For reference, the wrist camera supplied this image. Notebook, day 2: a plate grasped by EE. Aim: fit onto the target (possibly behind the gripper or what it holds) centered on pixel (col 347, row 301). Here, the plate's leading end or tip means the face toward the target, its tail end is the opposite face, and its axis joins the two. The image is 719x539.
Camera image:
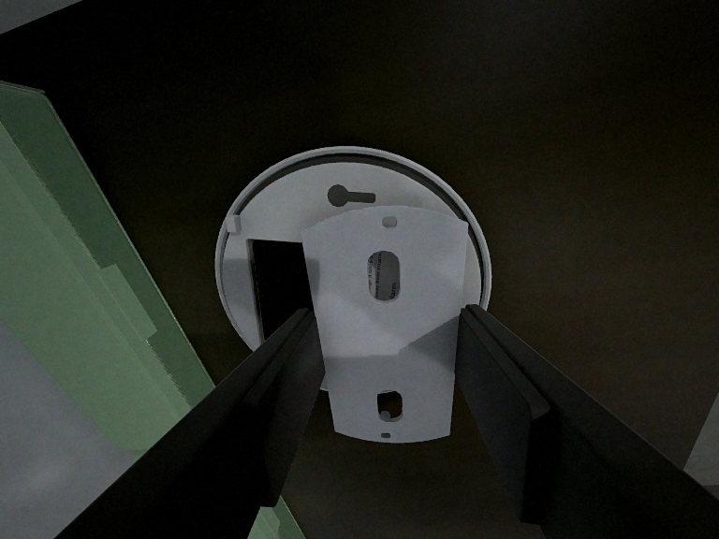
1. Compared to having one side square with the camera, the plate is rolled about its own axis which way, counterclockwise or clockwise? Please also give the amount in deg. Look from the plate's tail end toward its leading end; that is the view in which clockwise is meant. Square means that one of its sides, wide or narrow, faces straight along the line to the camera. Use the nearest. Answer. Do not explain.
clockwise, 2°
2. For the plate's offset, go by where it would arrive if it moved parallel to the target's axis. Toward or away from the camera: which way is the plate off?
Away from the camera
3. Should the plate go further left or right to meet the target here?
left
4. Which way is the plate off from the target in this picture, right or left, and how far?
Right, 15 mm
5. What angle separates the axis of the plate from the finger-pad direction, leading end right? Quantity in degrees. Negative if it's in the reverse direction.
0
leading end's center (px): (386, 339)
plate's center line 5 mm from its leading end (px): (387, 349)
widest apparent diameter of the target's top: 261 px
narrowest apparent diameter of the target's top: 227 px
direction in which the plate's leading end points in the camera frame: [0.08, -0.39, 0.92]
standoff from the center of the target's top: 10 mm
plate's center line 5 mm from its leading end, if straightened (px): (387, 349)
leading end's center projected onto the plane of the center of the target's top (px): (386, 321)
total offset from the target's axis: 16 mm
